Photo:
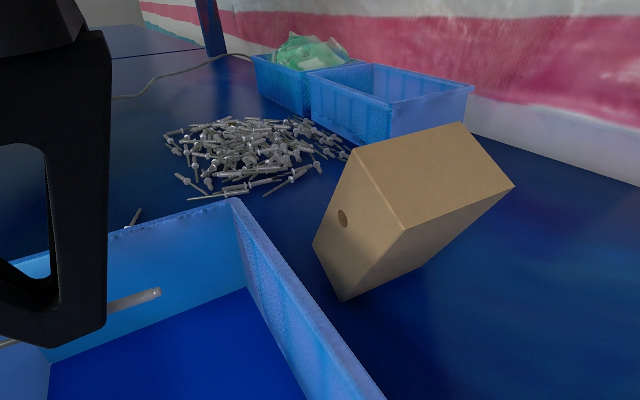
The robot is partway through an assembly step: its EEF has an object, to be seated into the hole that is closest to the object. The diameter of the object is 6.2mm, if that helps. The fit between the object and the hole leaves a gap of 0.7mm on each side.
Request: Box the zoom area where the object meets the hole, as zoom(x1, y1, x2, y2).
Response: zoom(0, 30, 370, 400)
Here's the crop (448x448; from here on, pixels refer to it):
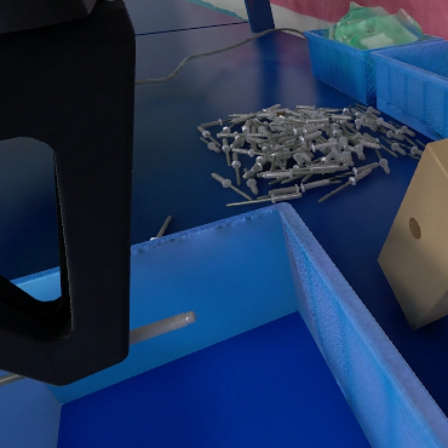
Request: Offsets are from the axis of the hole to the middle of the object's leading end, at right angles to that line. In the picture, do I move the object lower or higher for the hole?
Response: Move it higher in the picture.
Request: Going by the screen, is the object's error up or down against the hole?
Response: The error is down on the screen.
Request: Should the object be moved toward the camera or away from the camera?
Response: away from the camera
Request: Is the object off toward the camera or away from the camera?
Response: toward the camera
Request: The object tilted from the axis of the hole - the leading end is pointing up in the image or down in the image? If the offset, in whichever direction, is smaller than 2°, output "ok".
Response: ok
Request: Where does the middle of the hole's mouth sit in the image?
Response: (414, 228)
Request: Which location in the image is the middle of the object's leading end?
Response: (196, 315)
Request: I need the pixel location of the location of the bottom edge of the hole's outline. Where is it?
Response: (418, 239)
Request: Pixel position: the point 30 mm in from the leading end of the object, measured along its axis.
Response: (56, 363)
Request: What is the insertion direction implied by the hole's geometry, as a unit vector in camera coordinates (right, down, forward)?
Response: [0.88, -0.28, 0.39]
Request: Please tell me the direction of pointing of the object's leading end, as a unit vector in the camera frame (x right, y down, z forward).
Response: [0.88, -0.26, 0.40]
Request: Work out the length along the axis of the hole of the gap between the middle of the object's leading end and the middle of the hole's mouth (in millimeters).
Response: 69.3 mm
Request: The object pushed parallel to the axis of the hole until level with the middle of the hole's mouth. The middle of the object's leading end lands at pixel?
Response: (425, 233)
